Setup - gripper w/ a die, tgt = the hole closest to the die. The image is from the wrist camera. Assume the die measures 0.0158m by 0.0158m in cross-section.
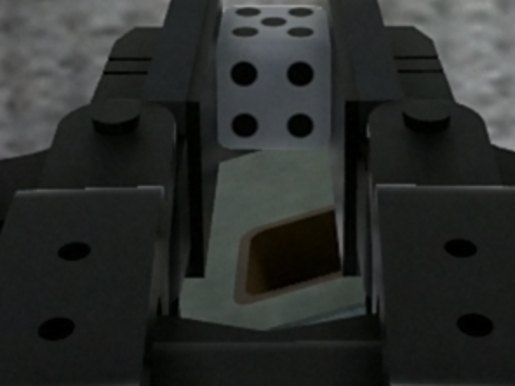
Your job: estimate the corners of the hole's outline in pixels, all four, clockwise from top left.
[250, 233], [368, 199], [376, 260], [244, 299]

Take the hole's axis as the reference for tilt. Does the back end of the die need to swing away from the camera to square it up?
Yes

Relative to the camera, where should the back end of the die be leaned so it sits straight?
Away from the camera

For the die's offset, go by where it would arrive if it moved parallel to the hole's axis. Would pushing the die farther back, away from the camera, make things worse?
No

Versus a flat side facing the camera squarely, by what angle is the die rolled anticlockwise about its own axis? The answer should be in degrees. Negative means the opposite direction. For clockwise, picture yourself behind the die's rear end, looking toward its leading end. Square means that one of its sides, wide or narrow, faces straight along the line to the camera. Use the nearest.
-2

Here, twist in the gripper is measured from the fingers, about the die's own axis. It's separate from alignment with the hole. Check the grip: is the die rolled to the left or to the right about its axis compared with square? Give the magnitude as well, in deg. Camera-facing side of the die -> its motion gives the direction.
1 degree left

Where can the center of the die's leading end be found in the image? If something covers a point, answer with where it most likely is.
[274, 127]

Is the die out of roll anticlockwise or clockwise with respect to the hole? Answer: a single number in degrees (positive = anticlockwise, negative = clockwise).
-1

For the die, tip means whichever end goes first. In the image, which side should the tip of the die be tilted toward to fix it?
Right

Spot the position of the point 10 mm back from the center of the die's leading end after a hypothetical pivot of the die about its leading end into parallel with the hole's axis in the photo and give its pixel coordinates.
[252, 61]

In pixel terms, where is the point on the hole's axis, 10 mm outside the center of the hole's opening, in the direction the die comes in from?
[289, 186]

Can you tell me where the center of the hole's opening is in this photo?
[309, 246]

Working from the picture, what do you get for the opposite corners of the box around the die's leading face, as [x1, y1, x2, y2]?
[215, 102, 330, 154]

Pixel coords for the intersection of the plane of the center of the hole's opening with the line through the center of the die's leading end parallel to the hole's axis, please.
[322, 270]

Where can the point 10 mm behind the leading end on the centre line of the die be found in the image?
[273, 61]

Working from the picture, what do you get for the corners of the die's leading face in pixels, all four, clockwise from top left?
[223, 102], [328, 102], [330, 154], [215, 153]

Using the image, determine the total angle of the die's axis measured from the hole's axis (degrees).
18
